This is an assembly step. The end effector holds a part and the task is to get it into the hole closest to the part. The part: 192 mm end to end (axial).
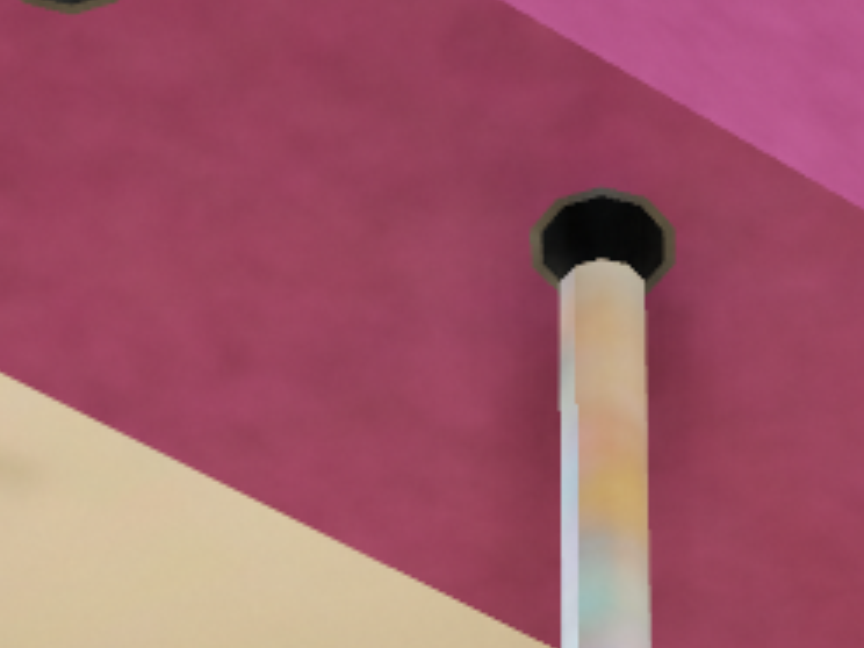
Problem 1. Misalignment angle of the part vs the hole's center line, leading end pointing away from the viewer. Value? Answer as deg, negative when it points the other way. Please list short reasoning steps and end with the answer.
If it were straight, the part would be seen about 39° from end-on
It's seen about 45° from end-on
Its tail end leans 45 - 39 = 6° away from the viewer, so its leading end points toward the viewer
Answer: -6
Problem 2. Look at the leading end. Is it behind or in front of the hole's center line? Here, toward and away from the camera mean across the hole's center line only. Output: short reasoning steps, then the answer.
Leading end at (602, 275), hole at (602, 246)
Gap along the axis ≈ 1.3 mm
Pushed straight in, it lands at (602, 264)
Its miss has a component of 17.4 px away from the viewer
Scale that way ≈ 10.66 px/mm
Offset = 17.4 / 10.66 = 1.6 mm
Answer: behind
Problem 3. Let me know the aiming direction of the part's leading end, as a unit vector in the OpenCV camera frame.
[0.03, -0.81, 0.58]
